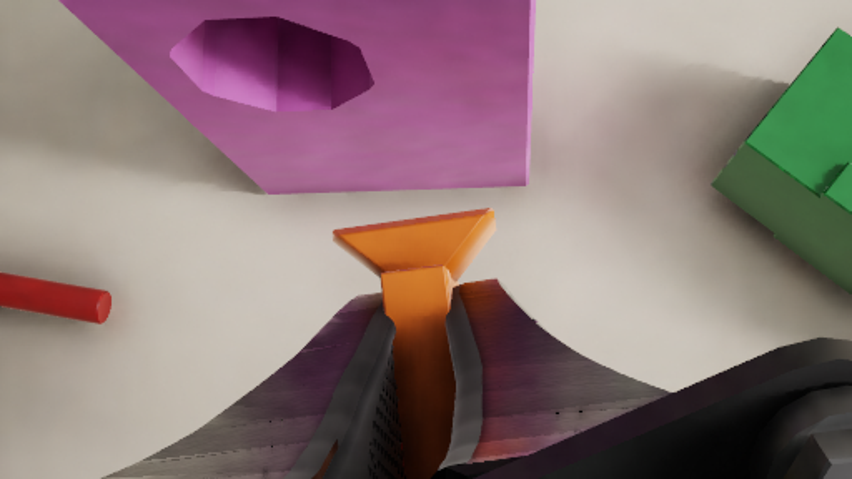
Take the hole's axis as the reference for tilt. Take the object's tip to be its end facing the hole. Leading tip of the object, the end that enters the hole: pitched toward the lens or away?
Toward the lens
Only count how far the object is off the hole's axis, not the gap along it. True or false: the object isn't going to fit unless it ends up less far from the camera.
False
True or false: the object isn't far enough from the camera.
True
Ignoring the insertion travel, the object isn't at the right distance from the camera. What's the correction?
Move it farther from the camera.
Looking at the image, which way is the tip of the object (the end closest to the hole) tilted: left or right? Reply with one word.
left
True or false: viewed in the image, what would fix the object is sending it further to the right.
False
